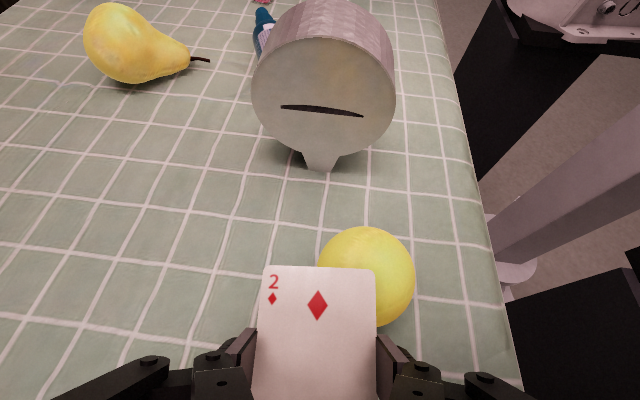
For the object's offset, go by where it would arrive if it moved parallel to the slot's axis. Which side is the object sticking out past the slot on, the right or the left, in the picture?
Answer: right
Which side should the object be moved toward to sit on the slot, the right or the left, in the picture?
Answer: left
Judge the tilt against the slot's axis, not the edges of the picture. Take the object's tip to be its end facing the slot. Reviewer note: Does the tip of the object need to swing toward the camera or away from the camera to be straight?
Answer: The tip needs to swing 12° away from the camera.
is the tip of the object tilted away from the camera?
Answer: no
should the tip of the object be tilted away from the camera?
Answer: yes
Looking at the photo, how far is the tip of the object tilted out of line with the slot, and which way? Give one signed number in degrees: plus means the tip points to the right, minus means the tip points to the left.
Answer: -5°
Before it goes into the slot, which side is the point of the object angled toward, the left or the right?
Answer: It's angled toward the left.
